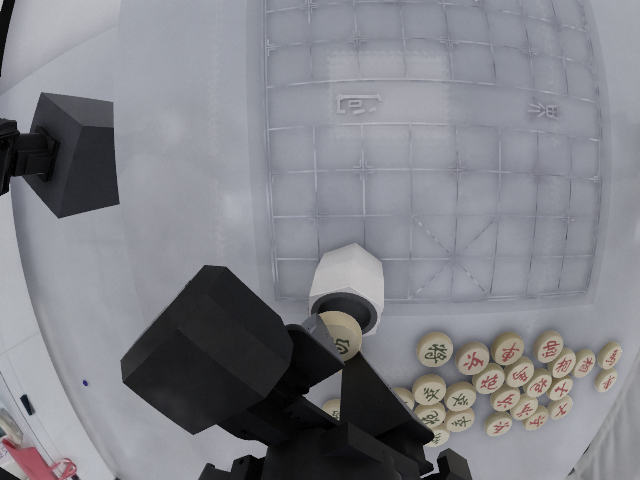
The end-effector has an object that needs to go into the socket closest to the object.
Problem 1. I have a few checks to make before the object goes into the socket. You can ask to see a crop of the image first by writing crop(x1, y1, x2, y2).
crop(260, 270, 380, 390)
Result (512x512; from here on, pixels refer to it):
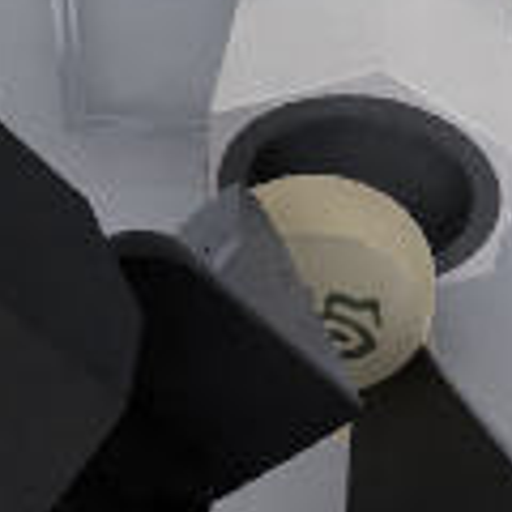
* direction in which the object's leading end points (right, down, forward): [0.10, -0.39, 0.91]
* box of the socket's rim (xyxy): [244, 116, 472, 271]
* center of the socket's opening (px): [358, 198]
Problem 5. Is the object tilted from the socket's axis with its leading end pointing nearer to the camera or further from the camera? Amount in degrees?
further, 10 deg
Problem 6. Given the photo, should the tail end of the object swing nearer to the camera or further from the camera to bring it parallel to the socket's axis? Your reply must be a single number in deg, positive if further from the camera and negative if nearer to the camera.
10
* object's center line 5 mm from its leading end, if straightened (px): [313, 285]
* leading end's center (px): [317, 260]
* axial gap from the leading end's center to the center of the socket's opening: 16.4 mm
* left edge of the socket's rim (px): [244, 182]
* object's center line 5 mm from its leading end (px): [315, 281]
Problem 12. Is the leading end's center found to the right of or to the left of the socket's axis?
left
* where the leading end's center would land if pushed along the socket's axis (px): [329, 185]
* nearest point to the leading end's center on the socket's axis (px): [348, 274]
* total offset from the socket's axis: 5.5 mm
